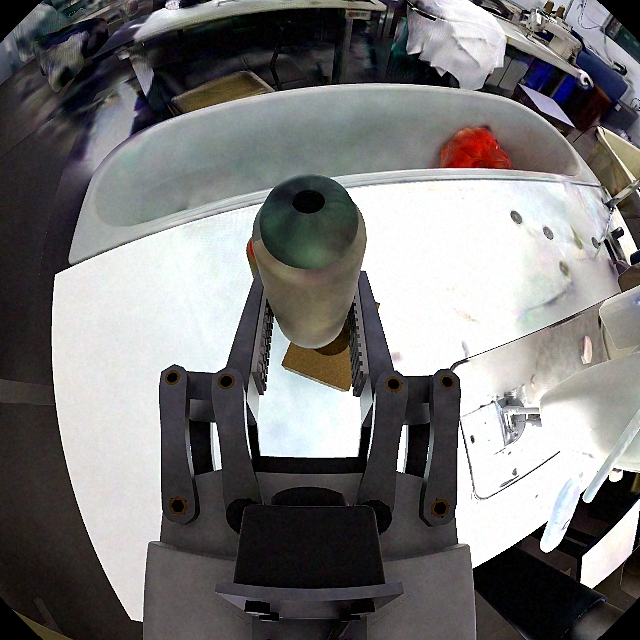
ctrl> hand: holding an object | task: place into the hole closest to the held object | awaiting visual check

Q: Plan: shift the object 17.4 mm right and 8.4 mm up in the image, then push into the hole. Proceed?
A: Yes. It's already straight, so go ahead.
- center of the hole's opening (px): (329, 332)
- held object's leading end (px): (311, 318)
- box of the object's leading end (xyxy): [280, 289, 341, 349]
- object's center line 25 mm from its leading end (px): (311, 306)
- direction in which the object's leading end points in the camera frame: [-0.02, 0.24, 0.97]

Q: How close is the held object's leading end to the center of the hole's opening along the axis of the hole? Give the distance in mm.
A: Hard to tell from nearly end-on: roughly 77 to 104 mm. A side view would help.
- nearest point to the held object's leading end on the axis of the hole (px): (339, 305)
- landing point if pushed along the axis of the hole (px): (309, 342)
